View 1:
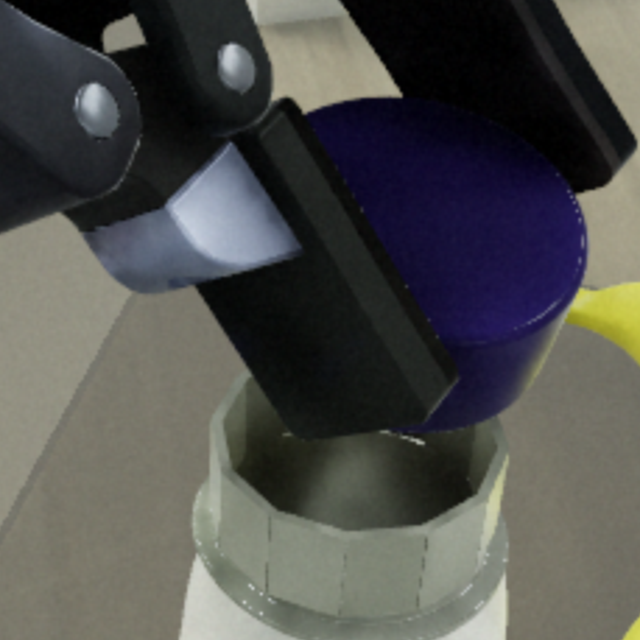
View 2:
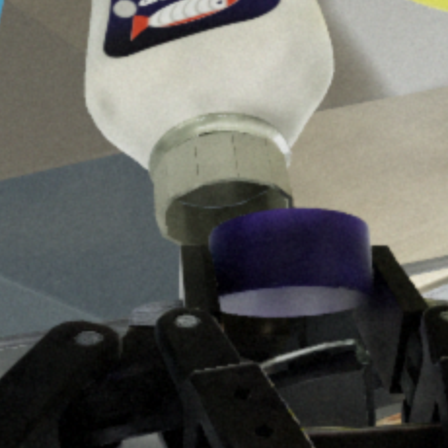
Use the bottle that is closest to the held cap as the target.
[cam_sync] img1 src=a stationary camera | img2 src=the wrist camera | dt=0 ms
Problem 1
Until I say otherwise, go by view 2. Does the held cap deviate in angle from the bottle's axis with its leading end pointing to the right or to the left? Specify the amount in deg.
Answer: 6° right
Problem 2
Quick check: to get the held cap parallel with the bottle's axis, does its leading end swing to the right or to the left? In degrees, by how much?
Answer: 6° left
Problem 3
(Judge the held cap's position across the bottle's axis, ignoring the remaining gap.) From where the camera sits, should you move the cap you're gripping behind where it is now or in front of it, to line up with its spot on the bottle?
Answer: Behind
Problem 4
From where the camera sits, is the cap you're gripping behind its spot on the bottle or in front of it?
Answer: In front
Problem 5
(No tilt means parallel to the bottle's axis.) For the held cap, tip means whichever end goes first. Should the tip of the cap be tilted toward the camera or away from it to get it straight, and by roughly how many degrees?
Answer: Away from the camera, 13°
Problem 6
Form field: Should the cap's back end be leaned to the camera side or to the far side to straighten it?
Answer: The back end should be leaned 13° to the camera side.
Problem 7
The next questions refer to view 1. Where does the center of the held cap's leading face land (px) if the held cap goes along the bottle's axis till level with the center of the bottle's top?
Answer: [376, 355]
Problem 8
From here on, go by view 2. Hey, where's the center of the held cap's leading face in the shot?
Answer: [288, 233]
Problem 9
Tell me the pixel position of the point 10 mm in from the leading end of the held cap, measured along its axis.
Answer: [289, 272]
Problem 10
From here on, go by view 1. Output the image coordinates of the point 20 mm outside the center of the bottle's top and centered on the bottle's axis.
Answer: [369, 308]
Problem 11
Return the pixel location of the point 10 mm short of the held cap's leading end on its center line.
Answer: [403, 252]
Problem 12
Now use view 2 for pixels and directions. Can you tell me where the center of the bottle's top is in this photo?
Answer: [226, 218]
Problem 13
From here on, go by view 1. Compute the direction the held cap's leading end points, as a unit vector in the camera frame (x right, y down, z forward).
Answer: [-0.07, 0.57, 0.82]
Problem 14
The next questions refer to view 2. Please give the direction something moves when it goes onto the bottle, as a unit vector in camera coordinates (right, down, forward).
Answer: [-0.06, -0.83, 0.55]
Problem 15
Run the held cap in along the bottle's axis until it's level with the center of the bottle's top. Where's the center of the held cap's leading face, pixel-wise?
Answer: [282, 204]
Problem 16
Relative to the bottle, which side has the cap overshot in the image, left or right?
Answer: Right
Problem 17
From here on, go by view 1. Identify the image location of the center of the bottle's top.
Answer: [358, 433]
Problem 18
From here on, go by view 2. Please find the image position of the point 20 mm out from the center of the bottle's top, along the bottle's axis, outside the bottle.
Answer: [234, 287]
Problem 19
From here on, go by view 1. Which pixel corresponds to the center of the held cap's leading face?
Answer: [382, 304]
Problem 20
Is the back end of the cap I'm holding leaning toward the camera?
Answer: Yes.
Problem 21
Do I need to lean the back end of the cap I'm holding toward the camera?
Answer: No.
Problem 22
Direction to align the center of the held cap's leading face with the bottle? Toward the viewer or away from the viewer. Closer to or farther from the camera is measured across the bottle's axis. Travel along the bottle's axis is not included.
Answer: Toward
